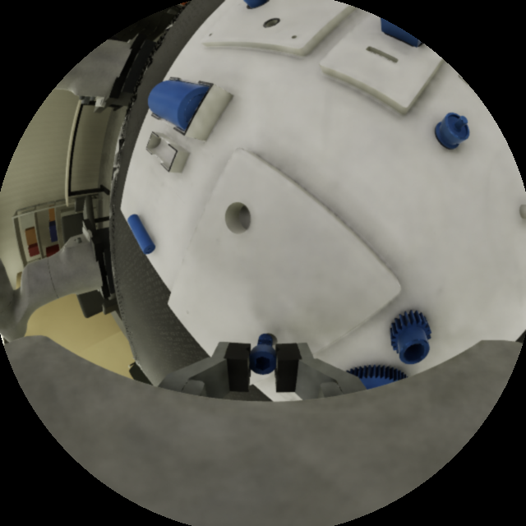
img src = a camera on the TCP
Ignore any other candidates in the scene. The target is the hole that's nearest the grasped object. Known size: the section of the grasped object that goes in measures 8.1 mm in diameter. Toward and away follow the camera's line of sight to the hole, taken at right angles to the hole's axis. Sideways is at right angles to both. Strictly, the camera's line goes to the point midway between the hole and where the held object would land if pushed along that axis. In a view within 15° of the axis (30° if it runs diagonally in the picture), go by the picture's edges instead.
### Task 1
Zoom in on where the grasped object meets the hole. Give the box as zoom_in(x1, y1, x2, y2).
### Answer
zoom_in(210, 300, 310, 400)
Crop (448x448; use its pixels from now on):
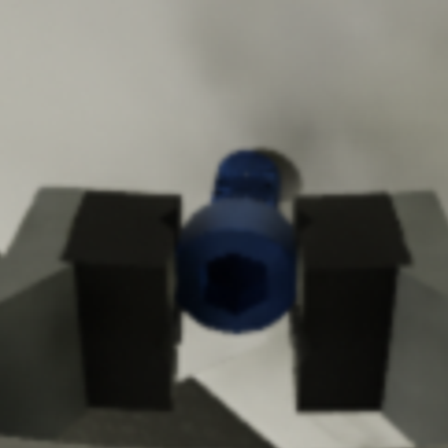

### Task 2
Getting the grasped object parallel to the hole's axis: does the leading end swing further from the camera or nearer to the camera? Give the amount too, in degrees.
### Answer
nearer, 28°

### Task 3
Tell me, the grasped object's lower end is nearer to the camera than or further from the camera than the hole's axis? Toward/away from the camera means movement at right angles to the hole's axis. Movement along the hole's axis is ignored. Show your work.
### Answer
Leading end at (248, 177), hole at (271, 176)
Gap along the axis ≈ 5.4 mm
Pushed straight in, it lands at (268, 154)
Its miss has a component of 15.6 px nearer to the camera
Scale that way ≈ 5.07 px/mm
Offset = 15.6 / 5.07 = 3.1 mm
Final answer: nearer

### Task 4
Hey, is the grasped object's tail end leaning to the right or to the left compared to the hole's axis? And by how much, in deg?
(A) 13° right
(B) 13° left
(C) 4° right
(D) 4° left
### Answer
A

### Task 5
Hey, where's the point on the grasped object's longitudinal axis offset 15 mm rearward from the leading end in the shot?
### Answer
(241, 227)

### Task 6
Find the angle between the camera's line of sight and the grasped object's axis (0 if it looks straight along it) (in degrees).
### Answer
23°
